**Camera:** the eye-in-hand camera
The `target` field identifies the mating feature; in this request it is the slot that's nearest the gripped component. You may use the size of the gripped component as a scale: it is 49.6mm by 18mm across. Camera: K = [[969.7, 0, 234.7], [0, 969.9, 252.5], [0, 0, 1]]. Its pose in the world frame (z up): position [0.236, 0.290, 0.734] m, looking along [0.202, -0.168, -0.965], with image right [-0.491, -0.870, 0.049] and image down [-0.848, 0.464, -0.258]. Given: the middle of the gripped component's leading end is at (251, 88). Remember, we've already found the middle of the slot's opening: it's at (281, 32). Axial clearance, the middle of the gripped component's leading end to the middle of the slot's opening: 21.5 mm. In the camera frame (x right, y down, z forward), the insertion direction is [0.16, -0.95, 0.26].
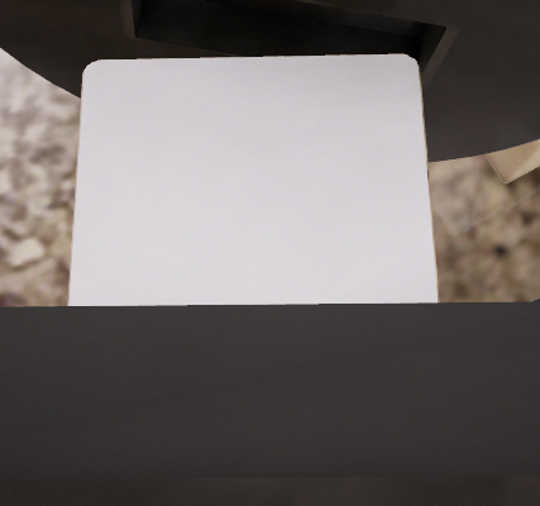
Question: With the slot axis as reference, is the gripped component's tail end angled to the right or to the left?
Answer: right
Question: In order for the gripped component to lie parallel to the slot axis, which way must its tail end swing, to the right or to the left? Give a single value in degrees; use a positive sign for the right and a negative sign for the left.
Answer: -9
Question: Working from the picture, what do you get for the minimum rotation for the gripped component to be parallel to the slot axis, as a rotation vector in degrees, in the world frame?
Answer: [-4, -5, -9]
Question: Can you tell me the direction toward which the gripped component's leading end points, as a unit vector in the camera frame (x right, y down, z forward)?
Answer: [0.00, -0.93, 0.37]
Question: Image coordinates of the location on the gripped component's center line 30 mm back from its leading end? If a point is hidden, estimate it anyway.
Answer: (253, 267)
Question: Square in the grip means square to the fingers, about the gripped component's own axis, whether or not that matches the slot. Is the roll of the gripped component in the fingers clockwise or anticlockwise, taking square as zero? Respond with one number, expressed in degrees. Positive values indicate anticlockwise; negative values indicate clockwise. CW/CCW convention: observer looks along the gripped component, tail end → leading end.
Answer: 0
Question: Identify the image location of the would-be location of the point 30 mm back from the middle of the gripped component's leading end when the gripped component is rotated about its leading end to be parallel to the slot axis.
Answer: (219, 271)
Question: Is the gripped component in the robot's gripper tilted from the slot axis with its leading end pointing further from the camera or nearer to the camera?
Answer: further
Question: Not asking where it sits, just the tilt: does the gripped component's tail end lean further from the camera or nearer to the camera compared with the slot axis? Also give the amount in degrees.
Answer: nearer, 7°
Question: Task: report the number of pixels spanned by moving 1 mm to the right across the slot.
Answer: 5.5
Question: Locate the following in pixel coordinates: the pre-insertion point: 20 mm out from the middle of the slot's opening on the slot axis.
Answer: (264, 133)
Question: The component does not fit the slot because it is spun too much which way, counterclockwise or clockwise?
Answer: counterclockwise
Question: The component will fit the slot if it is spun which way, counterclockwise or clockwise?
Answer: clockwise
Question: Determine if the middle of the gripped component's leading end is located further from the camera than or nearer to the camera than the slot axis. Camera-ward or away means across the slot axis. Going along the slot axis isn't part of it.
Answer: nearer
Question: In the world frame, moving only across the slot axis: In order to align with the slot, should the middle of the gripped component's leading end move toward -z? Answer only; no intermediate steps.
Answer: yes
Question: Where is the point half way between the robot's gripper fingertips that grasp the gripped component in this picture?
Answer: (254, 407)
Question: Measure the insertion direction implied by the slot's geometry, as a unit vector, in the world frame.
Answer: [0.78, -0.63, 0.00]
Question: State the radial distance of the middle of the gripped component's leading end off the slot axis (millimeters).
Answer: 21 mm
